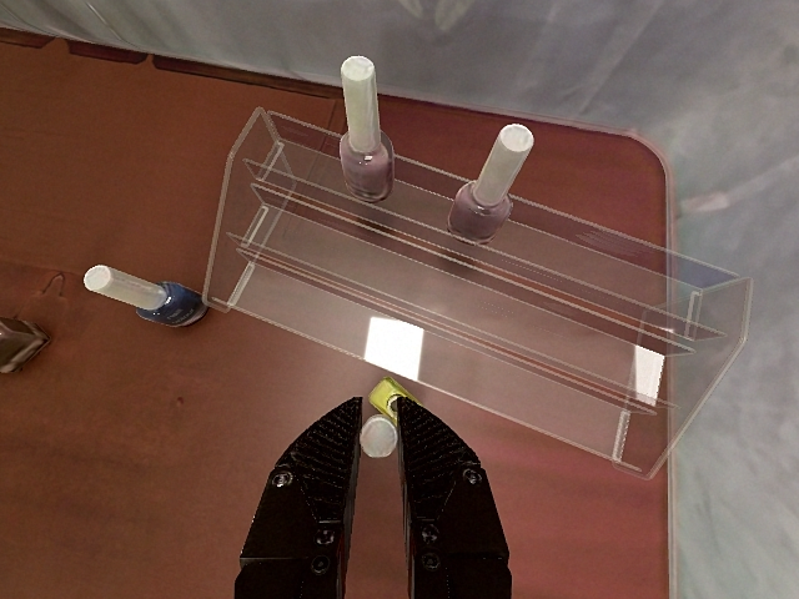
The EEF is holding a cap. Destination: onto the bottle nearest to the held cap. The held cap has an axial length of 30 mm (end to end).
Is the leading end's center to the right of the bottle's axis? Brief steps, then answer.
Leading end at (379,431), bottle at (397,407)
Gap along the axis ≈ 21.3 mm
Pushed straight on, it lands at (381,426)
Its miss has a component of 16.3 px to the left
Scale that way ≈ 1.78 px/mm
Offset = 16.3 / 1.78 = 9.2 mm
Answer: no
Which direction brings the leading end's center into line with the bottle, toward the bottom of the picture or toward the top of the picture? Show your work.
Leading end at (379,431), bottle at (397,407)
Gap along the axis ≈ 21.3 mm
Pushed straight on, it lands at (381,426)
Its miss has a component of 18.8 px toward the bottom of the picture
Scale that way ≈ 1.88 px/mm
Offset = 18.8 / 1.88 = 10.0 mm
Answer: up
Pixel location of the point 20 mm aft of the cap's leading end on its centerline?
(379,435)
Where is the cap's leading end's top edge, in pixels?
(379,414)
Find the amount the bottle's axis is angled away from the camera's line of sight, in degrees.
4
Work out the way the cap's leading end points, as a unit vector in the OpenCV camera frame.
[-0.04, 0.30, 0.95]
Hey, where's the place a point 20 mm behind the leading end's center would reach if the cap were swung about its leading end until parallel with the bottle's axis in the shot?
(377,437)
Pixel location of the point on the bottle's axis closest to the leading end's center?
(398,410)
